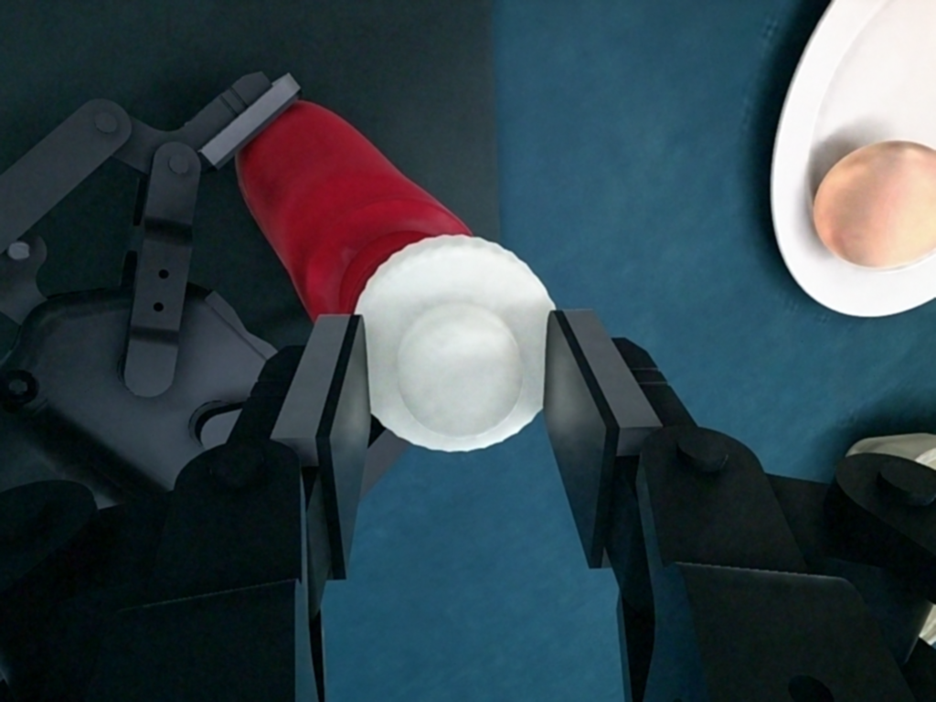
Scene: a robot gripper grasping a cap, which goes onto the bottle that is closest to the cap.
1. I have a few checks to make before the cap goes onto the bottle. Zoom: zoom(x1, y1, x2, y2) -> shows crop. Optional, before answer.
zoom(270, 150, 580, 460)
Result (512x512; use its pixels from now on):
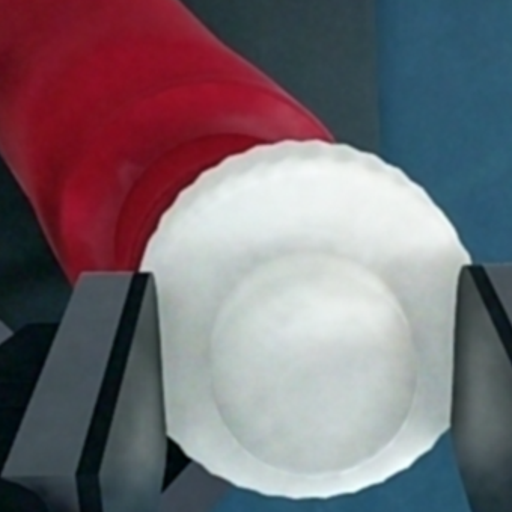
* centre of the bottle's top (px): (246, 270)
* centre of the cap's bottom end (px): (303, 306)
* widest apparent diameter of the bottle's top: 239 px
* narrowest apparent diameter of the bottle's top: 215 px
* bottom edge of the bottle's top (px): (250, 378)
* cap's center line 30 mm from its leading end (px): (316, 387)
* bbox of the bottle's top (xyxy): [128, 154, 356, 377]
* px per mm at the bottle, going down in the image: 7.4
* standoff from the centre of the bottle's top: 0.0130 m
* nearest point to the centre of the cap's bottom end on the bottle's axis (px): (276, 307)
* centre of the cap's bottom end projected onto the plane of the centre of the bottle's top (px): (272, 269)
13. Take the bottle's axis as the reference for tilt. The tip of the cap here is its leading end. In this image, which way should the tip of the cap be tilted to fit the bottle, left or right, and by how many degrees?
Left, 15 degrees
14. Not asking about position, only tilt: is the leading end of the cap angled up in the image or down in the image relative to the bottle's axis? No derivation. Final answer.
down
